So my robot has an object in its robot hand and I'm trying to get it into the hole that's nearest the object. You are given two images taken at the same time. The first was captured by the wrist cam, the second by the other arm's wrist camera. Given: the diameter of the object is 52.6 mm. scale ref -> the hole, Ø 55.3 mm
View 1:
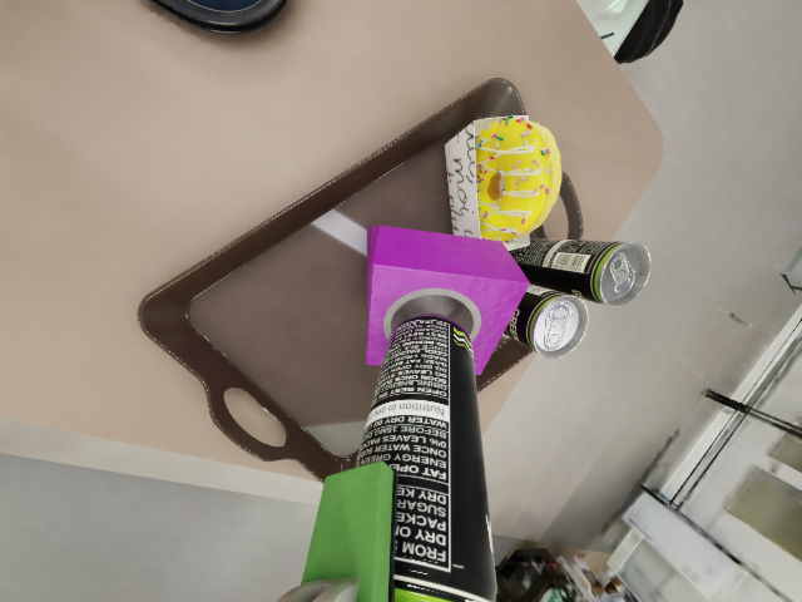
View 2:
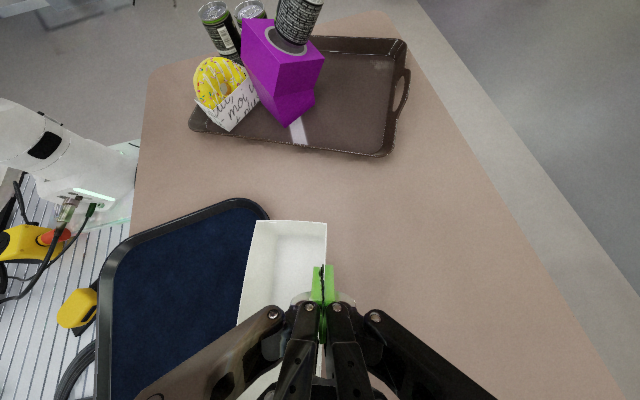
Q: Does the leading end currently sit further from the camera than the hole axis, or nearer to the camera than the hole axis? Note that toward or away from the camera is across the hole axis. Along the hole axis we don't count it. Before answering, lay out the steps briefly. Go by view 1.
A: View 1: leading end at (430, 337), hole at (431, 327)
View 2: leading end at (289, 36), hole at (286, 40)
Let g be the gap along the axis, d the offset away from view 1's camera, and s the offset to the right in view 1
s ≈ -1.6 mm
In view 1 it looks 6.3 mm out along the axis: 0.7 g + 0.71 d = 6.3
In view 2 it looks 6.0 mm out along the axis: 0.9 g + 0.38 d + 0.22 s = 6.0
Solving: g = 5.7 mm, d = 3.3 mm
Answer: further

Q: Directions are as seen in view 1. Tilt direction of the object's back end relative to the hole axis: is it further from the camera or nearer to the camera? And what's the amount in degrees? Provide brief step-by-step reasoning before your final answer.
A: If it were straight, the object would be seen about 47° from end-on
It's seen about 45° from end-on
Its back end leans 47 - 45 = 2° nearer to the camera, so its leading end points further from the camera
Answer: nearer, 2 degrees

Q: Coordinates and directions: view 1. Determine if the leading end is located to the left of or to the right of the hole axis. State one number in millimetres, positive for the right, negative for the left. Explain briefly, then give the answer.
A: Leading end at (430, 337), hole at (431, 327)
Gap along the axis ≈ 5.8 mm
Pushed straight in, it lands at (429, 330)
Its miss has a component of 2.4 px to the left
Scale that way ≈ 1.49 px/mm
Offset = 2.4 / 1.49 = 1.6 mm
Answer: -1.6

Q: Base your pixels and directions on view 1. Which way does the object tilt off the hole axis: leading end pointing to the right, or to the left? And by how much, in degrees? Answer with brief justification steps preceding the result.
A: Leading end at (430, 337)
50 mm back along its center line: (424, 407)
If it were straight, that would be at (437, 409)
The difference has a component of 12.6 px to the left
At about 1.98 px/mm, that's 12.6 / 1.98 = 6.4 mm
Its back end leans asin(6.4 / 50) = 7° that way, so its leading end points to the right
Answer: right, 7 degrees
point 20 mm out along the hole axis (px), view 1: (434, 350)
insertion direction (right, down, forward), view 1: [0.02, -0.62, 0.78]
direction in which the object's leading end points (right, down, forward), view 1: [0.15, -0.60, 0.79]
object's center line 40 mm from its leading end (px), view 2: (299, 6)
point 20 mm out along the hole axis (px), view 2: (290, 25)
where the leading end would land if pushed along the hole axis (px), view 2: (288, 41)
